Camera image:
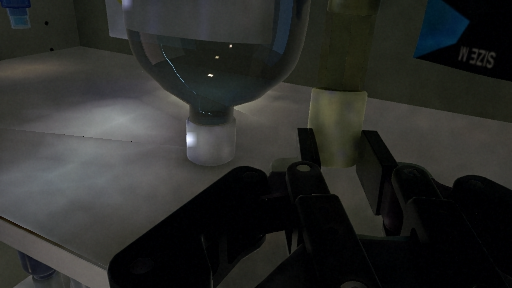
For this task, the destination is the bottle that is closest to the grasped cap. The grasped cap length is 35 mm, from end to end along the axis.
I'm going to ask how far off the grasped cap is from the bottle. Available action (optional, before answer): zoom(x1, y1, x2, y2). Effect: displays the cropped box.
zoom(270, 50, 410, 190)
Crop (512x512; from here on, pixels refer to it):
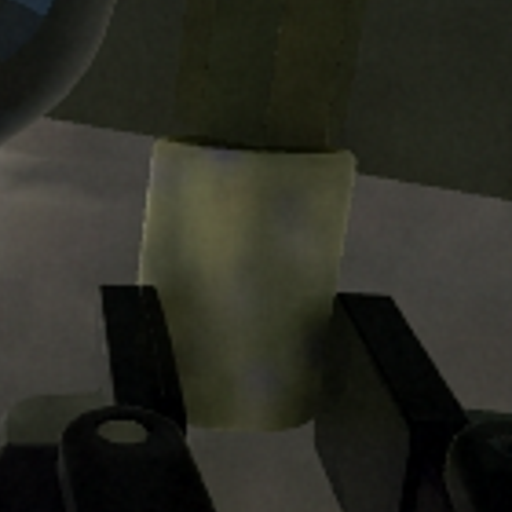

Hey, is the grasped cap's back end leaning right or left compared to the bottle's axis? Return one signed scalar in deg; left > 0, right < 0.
-2

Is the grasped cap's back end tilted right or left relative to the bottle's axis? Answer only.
right

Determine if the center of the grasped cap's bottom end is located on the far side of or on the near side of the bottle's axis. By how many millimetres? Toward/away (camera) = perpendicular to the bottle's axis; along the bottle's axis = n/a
far side, 0.3 mm

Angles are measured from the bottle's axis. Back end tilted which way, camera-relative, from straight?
Toward the camera.

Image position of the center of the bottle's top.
[257, 123]

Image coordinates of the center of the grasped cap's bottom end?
[254, 143]

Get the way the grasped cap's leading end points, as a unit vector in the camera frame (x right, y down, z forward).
[0.05, -0.97, -0.24]

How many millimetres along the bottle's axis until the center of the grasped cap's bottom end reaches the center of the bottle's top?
2.7 mm

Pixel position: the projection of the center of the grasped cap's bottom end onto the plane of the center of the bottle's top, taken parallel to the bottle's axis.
[257, 123]
